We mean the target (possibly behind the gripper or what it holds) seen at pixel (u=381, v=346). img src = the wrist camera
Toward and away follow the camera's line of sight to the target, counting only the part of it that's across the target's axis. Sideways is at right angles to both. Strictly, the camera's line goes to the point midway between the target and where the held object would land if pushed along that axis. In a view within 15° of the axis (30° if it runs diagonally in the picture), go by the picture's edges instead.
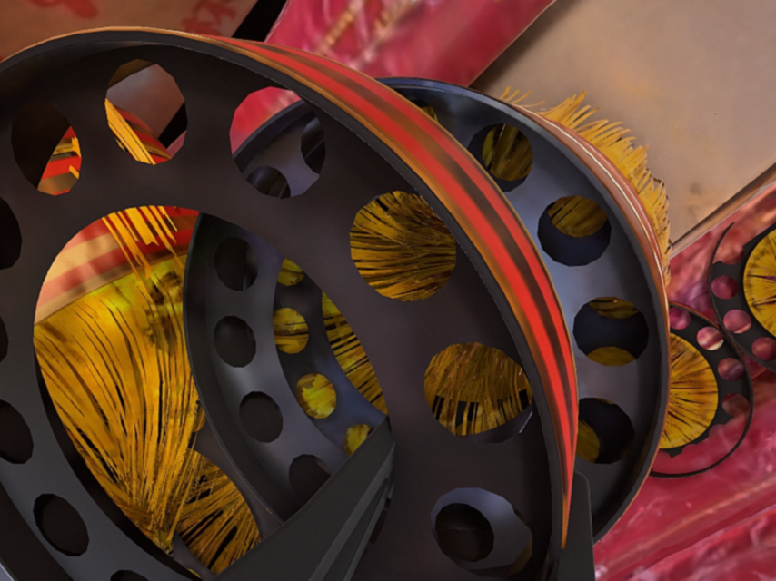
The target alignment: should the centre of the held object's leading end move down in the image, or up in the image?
Down
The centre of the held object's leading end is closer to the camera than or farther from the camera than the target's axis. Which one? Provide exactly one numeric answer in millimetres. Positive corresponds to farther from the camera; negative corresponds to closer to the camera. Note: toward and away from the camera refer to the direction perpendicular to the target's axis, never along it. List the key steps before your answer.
Leading end at [252, 370], target at [381, 346]
Gap along the axis ≈ 38.2 mm
Pushed straight on, it lands at [328, 330]
Its miss has a component of 38.1 px farther from the camera
Scale that way ≈ 2.63 px/mm
Offset = 38.1 / 2.63 = 14.5 mm
Final answer: 14.5
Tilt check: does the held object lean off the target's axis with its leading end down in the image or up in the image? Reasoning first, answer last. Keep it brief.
Leading end at [252, 370]
30 mm back along its center line: [169, 435]
If it were straight, that would be at [161, 418]
The difference has a component of 18.7 px down in the image
At about 4.66 px/mm, that's 18.7 / 4.66 = 4.0 mm
Its back end leans asin(4.0 / 30) = 8° that way, so its leading end points up in the image
Final answer: Up
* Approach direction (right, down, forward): [0.39, -0.12, 0.92]
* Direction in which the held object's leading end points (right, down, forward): [0.33, -0.24, 0.91]
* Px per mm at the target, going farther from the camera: 2.7
